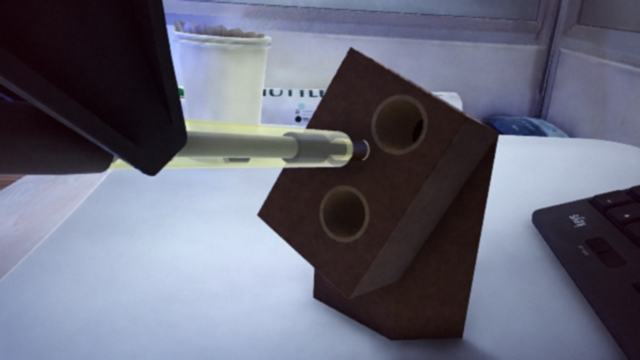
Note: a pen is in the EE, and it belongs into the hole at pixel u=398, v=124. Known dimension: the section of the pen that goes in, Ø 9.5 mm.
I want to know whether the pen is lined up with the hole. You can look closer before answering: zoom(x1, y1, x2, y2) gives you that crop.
zoom(270, 30, 450, 210)
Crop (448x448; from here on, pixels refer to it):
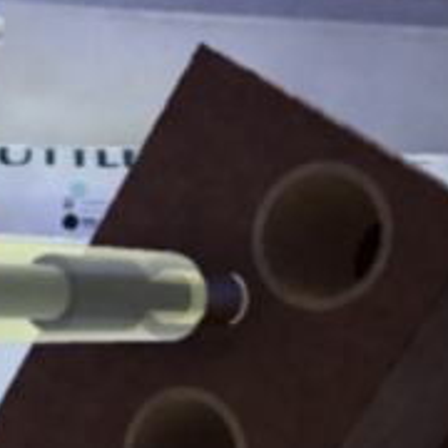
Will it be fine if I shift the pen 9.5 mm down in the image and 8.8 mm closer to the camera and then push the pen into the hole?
No. That move goes the wrong way. Swing the pen's back end 4.9° up in the image and 5.3° closer to the camera, pivoting on its leading end. Move the pen 9.5 mm up in the image and 8.8 mm closer to the camera. Then guide it straight in.
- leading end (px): (226, 298)
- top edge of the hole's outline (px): (336, 172)
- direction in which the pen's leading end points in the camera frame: [0.62, -0.03, 0.79]
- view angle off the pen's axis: 33.3°
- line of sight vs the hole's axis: 23.9°
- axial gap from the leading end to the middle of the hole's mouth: 1.4 mm
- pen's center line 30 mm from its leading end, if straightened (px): (84, 273)
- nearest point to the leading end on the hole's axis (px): (315, 233)
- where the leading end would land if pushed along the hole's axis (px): (231, 299)
